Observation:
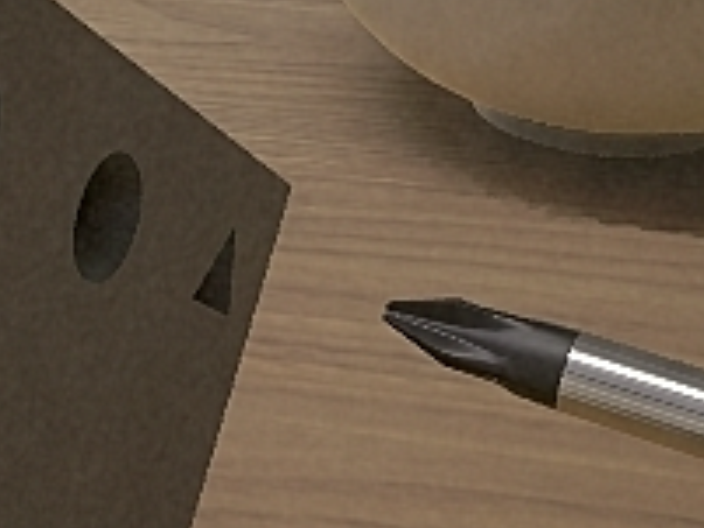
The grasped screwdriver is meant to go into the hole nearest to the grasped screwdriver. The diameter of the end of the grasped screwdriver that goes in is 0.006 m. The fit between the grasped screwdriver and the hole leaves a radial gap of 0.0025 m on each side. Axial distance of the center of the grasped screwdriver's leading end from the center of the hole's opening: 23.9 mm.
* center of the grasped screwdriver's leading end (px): (386, 311)
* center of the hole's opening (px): (108, 218)
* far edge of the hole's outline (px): (137, 225)
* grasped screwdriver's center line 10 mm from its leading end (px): (516, 353)
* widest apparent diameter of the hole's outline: 135 px
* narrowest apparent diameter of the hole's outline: 62 px
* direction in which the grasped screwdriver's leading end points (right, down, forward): [-0.87, -0.29, 0.41]
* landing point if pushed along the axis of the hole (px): (109, 242)

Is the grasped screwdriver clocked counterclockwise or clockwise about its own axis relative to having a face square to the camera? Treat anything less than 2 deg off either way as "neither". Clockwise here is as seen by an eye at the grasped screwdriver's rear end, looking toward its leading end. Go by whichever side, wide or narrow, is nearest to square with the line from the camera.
clockwise

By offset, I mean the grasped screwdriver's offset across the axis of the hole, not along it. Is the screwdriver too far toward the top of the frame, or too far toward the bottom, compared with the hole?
Too far toward the bottom

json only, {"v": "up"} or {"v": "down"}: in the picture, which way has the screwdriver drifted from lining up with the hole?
{"v": "down"}

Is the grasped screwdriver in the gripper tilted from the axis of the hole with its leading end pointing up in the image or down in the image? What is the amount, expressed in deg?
up, 4 deg

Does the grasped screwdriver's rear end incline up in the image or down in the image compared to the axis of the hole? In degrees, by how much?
down, 4 deg

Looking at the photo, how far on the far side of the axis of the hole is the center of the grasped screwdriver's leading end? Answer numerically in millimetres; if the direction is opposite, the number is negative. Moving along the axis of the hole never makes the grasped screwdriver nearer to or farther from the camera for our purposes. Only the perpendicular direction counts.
1.3

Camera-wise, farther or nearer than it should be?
Farther
